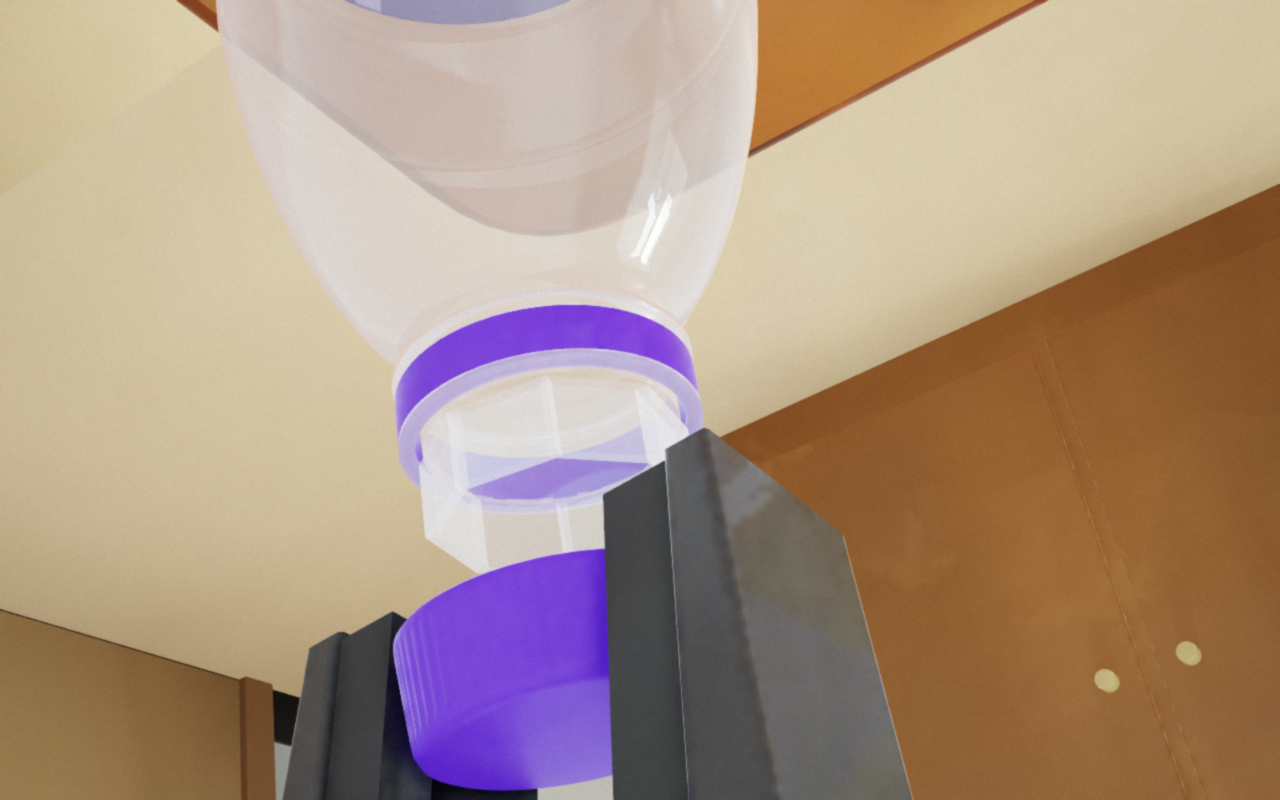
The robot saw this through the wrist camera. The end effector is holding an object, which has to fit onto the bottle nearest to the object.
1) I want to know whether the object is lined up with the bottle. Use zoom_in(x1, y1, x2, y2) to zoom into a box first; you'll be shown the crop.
zoom_in(200, 200, 800, 800)
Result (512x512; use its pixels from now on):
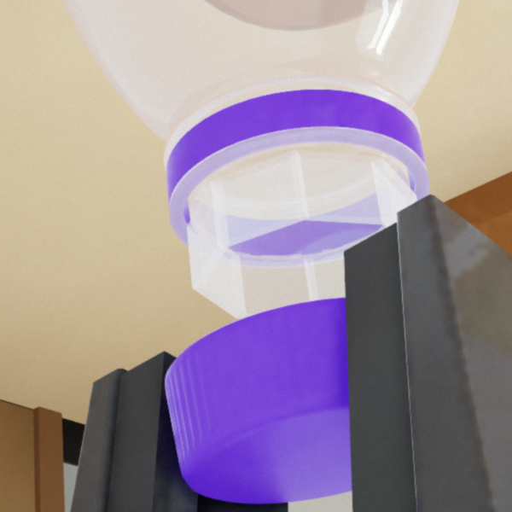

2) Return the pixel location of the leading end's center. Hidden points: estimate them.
(306, 360)

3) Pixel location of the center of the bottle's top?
(310, 271)

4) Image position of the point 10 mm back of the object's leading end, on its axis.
(322, 442)

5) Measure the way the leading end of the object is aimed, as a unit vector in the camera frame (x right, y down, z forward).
[-0.20, -0.85, 0.49]

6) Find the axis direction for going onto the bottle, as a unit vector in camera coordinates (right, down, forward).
[-0.15, -0.85, 0.51]

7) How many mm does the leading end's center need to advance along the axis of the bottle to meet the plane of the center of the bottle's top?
8.8 mm

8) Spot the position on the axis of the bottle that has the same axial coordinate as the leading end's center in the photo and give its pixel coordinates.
(320, 340)

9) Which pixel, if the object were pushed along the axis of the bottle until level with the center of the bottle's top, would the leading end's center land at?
(297, 292)

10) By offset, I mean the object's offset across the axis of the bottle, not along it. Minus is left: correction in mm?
1.9 mm

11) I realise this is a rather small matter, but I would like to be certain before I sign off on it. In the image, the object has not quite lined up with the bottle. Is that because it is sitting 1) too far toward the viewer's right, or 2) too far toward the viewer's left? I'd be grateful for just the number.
2

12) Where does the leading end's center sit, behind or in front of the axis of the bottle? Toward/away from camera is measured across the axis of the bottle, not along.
Behind

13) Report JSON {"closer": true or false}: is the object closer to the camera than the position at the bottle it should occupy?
{"closer": false}

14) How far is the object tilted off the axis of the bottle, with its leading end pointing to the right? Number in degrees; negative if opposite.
-3

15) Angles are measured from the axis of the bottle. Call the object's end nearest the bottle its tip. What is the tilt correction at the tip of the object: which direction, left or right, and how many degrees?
Right, 3°

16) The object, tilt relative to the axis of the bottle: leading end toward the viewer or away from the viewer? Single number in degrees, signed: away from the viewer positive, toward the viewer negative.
-1

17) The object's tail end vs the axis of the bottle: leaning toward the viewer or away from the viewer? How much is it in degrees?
1 deg away
